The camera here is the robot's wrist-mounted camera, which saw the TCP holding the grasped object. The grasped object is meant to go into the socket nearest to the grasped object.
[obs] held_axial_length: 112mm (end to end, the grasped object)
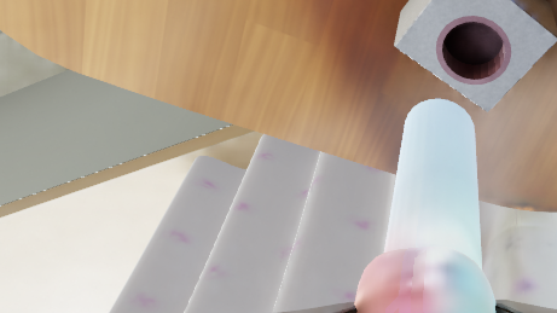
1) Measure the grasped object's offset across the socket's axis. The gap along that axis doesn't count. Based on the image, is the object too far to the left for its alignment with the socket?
Yes
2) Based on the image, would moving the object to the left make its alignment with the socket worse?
Yes
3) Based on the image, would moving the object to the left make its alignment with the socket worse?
Yes
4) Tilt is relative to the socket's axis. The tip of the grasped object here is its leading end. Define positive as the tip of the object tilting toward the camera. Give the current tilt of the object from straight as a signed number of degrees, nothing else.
-6
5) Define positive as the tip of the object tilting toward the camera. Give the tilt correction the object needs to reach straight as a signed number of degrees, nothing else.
6
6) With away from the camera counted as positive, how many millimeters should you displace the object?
-3 mm
